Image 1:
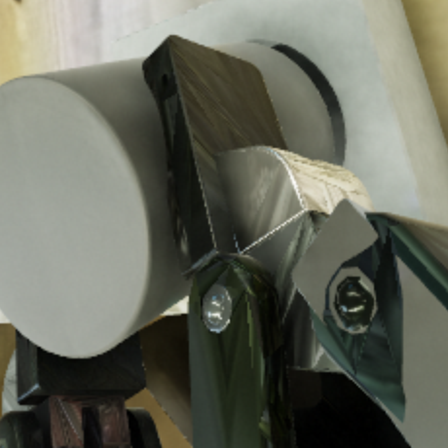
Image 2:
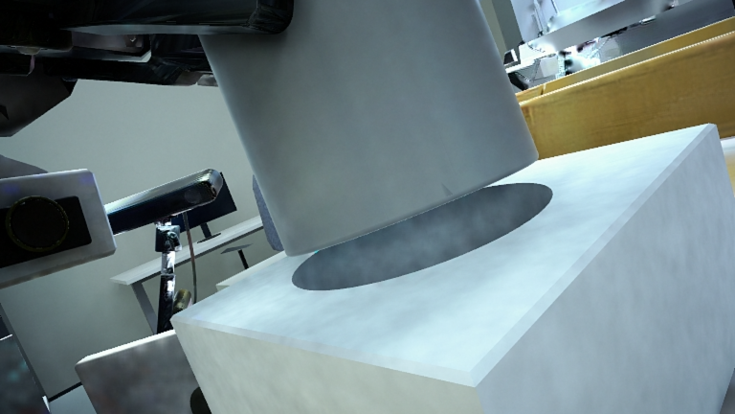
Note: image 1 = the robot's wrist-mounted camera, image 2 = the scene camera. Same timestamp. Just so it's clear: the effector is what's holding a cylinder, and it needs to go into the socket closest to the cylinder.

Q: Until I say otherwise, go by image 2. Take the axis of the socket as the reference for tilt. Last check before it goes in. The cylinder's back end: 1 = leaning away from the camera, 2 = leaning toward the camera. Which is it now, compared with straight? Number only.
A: 1

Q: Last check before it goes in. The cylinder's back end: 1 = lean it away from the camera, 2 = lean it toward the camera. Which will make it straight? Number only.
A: 2

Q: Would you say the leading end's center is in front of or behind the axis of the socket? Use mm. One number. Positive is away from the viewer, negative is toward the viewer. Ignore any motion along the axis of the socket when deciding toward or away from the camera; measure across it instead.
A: 0.3
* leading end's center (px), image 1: (247, 134)
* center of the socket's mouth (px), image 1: (256, 132)
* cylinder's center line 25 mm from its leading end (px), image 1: (182, 159)
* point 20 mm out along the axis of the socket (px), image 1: (209, 140)
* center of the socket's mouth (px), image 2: (416, 229)
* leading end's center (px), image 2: (410, 207)
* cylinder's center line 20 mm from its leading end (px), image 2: (365, 94)
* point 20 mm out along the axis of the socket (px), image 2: (375, 114)
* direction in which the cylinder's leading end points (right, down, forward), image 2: [0.37, 0.93, 0.02]
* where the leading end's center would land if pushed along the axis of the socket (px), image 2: (417, 228)
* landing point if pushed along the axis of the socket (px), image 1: (255, 132)
